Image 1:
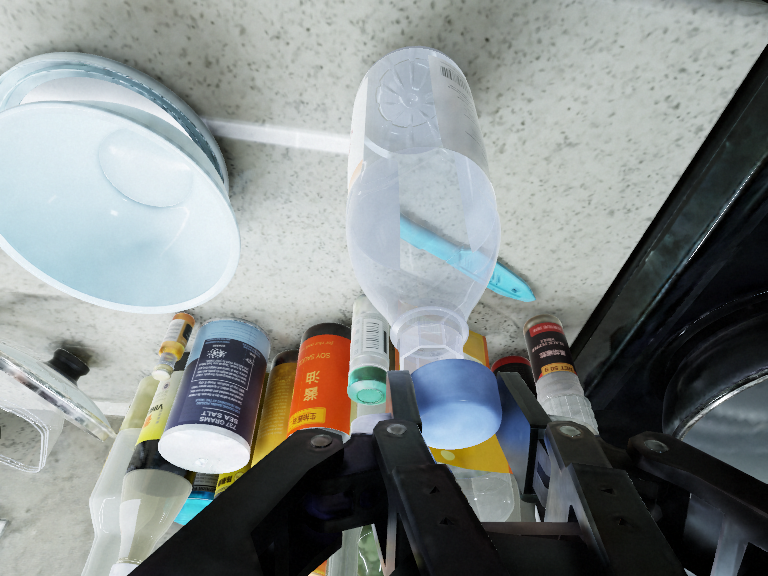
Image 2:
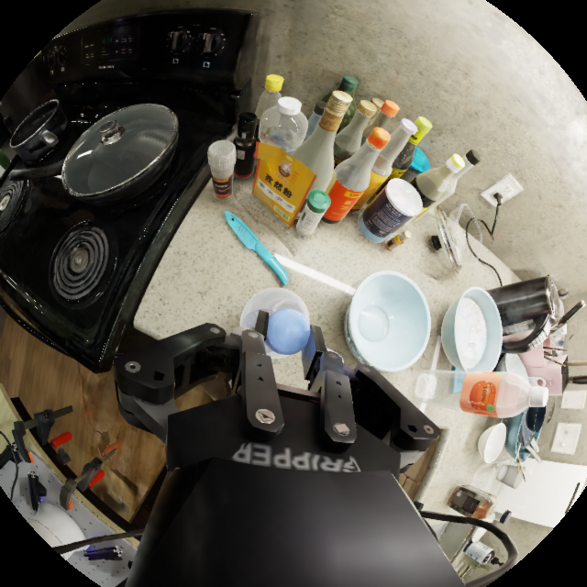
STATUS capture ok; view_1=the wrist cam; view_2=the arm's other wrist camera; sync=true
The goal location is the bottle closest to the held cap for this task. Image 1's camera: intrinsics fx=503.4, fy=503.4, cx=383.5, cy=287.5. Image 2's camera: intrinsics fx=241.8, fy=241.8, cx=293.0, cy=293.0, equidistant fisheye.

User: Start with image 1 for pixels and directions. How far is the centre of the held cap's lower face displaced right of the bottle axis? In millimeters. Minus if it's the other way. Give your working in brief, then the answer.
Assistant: Leading end at x=449, y=387, bottle at x=431, y=365
Gap along the axis ≈ 22.1 mm
Pushed straight on, it lands at x=444, y=337
Its miss has a component of 15.7 px right
Scale that way ≈ 2.6 px/mm
Offset = 15.7 / 2.6 = 6.0 mm
=> 6.0

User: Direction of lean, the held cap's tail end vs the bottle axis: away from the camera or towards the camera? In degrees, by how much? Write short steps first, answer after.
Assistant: Leading end at x=449, y=387
10 mm back along its center line: x=453, y=412
If it were straight, that would be at x=452, y=413
The difference has a component of 0.4 px towards the camera
At about 1.62 px/mm, that's 0.4 / 1.62 = 0.2 mm
Its tail end leans asin(0.2 / 10) = 1° that way, so its leading end points away from the camera
=> towards, 1 degree

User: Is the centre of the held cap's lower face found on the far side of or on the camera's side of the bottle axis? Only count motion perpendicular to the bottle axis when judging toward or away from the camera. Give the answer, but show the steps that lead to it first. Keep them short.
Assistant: Image 1: leading end at x=449, y=387, bottle at x=431, y=365
Image 2: leading end at x=284, y=332, bottle at x=289, y=314
Let g be the gap along the axis, d the offset away from image 1's camera, and s the offset to the right in image 1
s ≈ 6.0 mm
In image 1 it looks 8.0 mm out along the axis: 0.8 g + 0.59 d - 0.01 s = 8.0
In image 2 it looks 8.9 mm across the axis (down is positive): -0.78 d - 0.63 s = 8.9
Solving: g = 22.1 mm, d = -16.3 mm
=> camera's side

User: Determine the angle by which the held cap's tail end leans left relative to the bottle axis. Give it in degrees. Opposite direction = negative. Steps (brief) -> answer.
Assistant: Leading end at x=449, y=387
10 mm back along its center line: x=453, y=412
If it were straight, that would be at x=452, y=413
The difference has a component of 0.9 px right
At about 3.06 px/mm, that's 0.9 / 3.06 = 0.3 mm
Its tail end leans asin(0.3 / 10) = 2° that way, so its leading end points left
=> -2
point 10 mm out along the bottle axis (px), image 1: x=432, y=386
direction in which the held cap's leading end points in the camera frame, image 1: [-0.02, -0.68, 0.73]
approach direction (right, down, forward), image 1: [0.01, -0.70, 0.71]
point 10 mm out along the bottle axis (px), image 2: x=291, y=312
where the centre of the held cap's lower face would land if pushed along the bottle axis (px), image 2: x=280, y=333

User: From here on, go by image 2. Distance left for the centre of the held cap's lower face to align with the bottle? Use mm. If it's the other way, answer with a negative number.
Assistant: -7.3

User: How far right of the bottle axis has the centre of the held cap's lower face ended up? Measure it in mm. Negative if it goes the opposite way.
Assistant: -7.3
